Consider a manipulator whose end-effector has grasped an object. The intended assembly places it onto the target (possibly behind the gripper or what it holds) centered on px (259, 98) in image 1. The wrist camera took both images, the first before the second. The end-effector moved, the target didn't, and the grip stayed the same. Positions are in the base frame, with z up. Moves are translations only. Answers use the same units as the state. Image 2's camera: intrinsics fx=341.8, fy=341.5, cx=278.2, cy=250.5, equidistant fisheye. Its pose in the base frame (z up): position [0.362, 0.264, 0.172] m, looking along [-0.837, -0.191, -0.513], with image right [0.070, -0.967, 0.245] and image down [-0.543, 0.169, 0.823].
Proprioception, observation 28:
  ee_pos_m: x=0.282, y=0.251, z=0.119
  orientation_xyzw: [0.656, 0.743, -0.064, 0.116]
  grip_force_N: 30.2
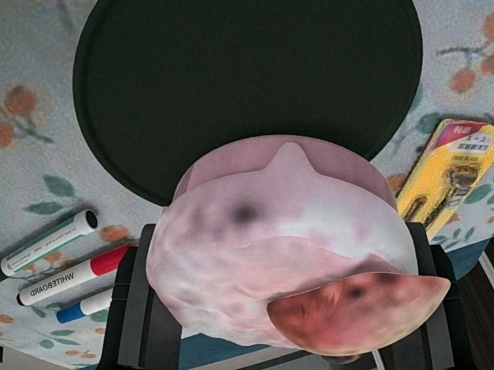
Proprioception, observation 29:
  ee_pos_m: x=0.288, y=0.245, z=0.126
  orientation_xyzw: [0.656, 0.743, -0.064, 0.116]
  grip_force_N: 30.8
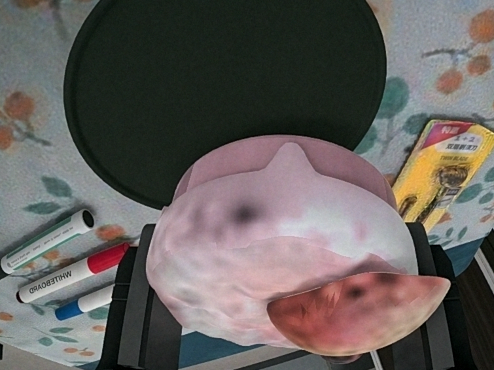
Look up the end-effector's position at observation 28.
x=0.282, y=0.251, z=0.119
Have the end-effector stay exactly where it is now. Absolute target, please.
x=0.288, y=0.245, z=0.126
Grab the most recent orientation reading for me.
[0.656, 0.743, -0.064, 0.116]
